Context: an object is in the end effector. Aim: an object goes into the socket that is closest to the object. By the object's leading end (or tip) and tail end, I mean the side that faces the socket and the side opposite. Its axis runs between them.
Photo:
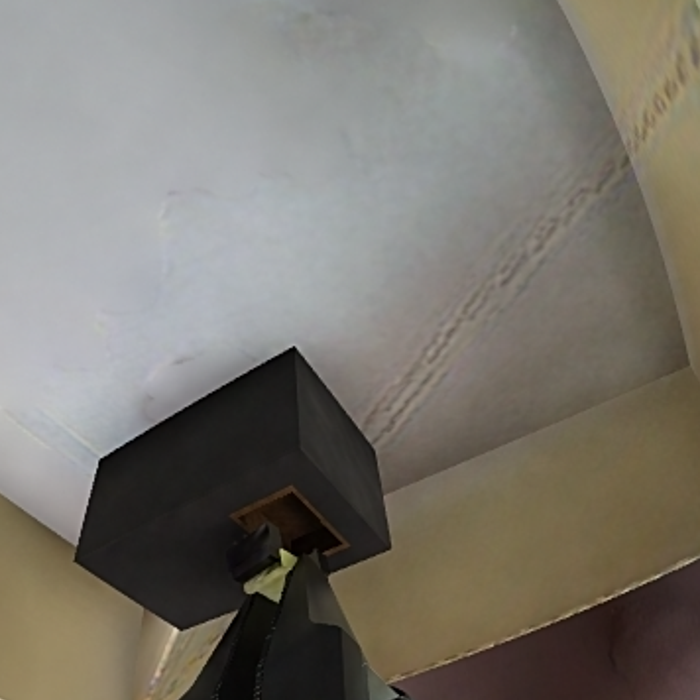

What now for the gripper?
Tilt the object's tail end 8° left, pivoting on its leading end. Twist it 8° clockwise, as seen from its tail end. Move the object 3 mm right and 2 mm towards the camera. Then push it straight in.

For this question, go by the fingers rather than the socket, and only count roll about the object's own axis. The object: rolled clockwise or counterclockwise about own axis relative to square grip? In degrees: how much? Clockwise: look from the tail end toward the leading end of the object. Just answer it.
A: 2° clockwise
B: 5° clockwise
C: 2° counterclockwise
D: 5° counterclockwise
D
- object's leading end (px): (275, 545)
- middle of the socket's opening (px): (291, 531)
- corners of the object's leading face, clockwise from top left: (232, 542), (265, 519), (317, 548), (284, 569)
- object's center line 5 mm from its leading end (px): (279, 567)
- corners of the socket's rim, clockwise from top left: (237, 517), (291, 491), (343, 544), (291, 565)
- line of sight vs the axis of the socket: 51°
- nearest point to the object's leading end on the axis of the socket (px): (292, 537)
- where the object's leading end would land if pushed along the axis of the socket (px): (275, 540)
